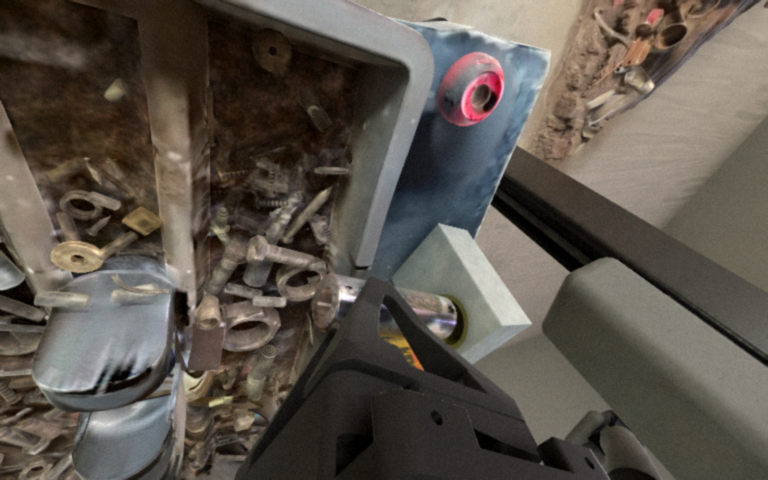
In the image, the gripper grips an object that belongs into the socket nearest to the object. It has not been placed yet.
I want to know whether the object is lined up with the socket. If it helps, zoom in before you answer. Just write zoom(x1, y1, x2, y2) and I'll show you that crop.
zoom(250, 180, 500, 430)
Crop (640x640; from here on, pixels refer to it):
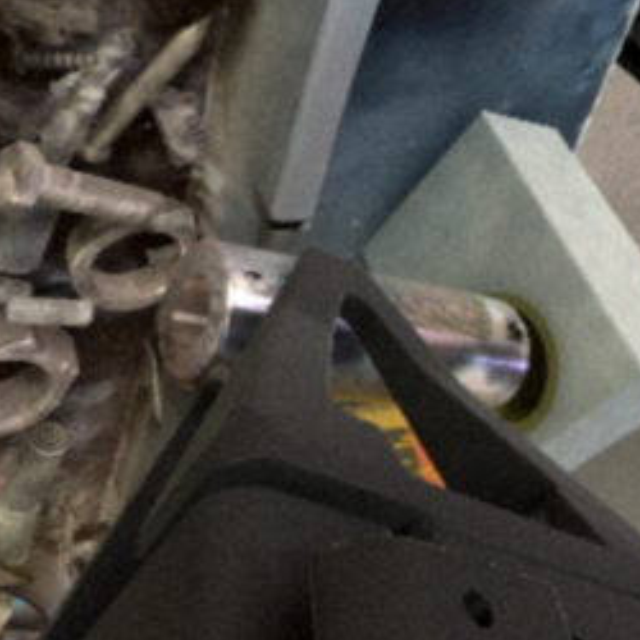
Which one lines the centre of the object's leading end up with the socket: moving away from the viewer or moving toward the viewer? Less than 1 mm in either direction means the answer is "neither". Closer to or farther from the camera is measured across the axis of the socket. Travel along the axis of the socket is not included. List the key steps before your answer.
Leading end at x=487, y=354, socket at x=500, y=363
Gap along the axis ≈ 9.9 mm
Pushed straight in, it lands at x=514, y=353
Its miss has a component of 15.0 px toward the viewer
Scale that way ≈ 3.01 px/mm
Offset = 15.0 / 3.01 = 5.0 mm
=> Away
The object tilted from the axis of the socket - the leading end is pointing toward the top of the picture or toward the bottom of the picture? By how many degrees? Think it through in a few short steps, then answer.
Leading end at x=487, y=354
50 mm back along its center line: x=326, y=333
If it were straight, that would be at x=323, y=357
The difference has a component of 24.4 px toward the top of the picture
At about 4.95 px/mm, that's 24.4 / 4.95 = 4.9 mm
Its rear end leans asin(4.9 / 50) = 6° that way, so its leading end points toward the bottom of the picture
=> 6 degrees down
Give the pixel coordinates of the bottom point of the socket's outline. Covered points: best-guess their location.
x=505, y=425
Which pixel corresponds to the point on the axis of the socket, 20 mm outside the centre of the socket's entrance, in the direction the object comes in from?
x=444, y=365
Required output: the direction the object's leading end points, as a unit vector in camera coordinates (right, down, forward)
[0.78, 0.24, 0.58]
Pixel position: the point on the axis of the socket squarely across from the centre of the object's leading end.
x=473, y=364
